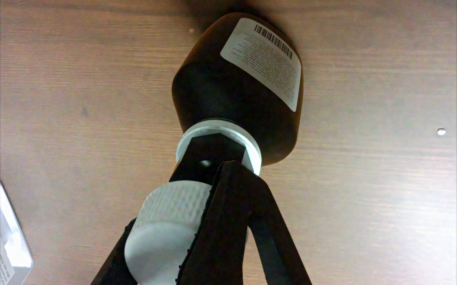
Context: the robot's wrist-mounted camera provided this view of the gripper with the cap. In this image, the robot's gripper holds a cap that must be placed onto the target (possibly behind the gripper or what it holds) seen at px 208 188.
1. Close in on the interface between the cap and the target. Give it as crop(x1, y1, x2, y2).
crop(90, 90, 280, 280)
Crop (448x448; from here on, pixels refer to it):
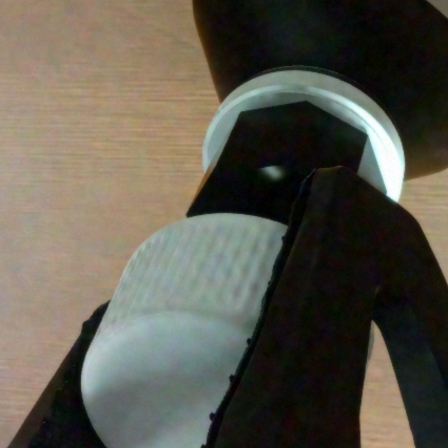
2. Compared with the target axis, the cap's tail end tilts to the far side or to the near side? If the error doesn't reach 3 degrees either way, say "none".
none
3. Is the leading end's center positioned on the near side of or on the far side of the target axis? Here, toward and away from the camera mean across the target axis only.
Near side
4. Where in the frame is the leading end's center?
(246, 318)
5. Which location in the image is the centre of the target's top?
(278, 232)
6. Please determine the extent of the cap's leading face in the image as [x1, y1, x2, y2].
[121, 213, 375, 412]
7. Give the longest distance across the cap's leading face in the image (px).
260 px
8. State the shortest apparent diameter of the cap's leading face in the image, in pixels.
192 px
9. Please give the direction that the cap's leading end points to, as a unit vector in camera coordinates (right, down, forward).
[0.17, -0.52, 0.84]
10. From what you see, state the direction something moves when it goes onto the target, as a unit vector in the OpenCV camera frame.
[0.18, -0.53, 0.83]
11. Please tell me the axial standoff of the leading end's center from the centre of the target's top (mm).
20 mm
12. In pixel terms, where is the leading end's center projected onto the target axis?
(242, 334)
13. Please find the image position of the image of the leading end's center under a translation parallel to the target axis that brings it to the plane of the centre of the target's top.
(282, 216)
